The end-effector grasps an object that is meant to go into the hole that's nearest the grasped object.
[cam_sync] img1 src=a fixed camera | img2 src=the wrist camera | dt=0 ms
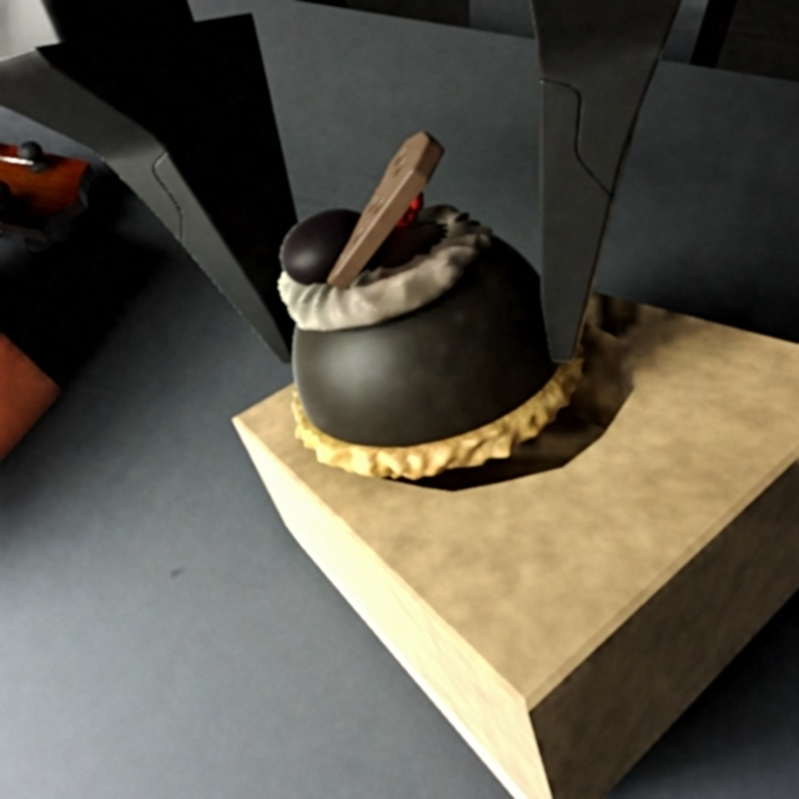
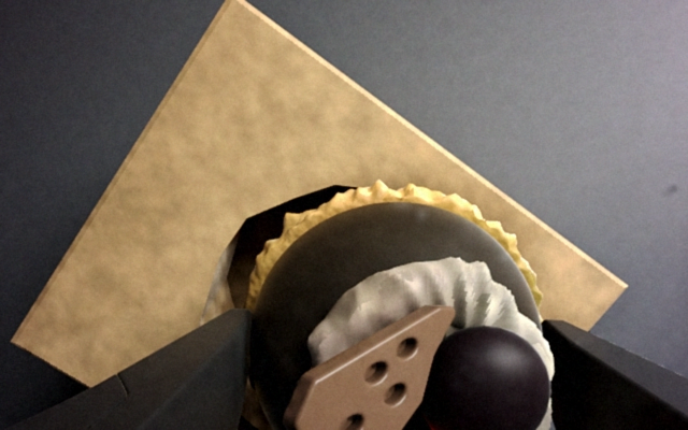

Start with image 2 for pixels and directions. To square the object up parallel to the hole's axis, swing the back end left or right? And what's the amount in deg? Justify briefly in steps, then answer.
Leading end at (387, 323)
30 mm back along its center line: (404, 399)
If it were straight, that would be at (404, 401)
The difference has a component of 0.4 px right
At about 6.05 px/mm, that's 0.4 / 6.05 = 0.1 mm
Its back end leans asin(0.1 / 30) = 0° that way
So: 0°

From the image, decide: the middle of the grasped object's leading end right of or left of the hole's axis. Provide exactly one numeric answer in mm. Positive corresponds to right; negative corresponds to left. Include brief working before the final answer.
Leading end at (387, 323), hole at (346, 330)
Gap along the axis ≈ 2.6 mm
Pushed straight in, it lands at (386, 318)
Its miss has a component of 41.0 px right
Scale that way ≈ 4.45 px/mm
Offset = 41.0 / 4.45 = 9.2 mm
So: 9.2
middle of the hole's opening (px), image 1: (480, 387)
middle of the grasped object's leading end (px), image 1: (436, 385)
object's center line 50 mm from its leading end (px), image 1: (372, 164)
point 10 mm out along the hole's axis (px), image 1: (471, 349)
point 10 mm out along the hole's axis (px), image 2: (347, 351)
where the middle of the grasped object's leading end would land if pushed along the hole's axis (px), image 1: (439, 395)
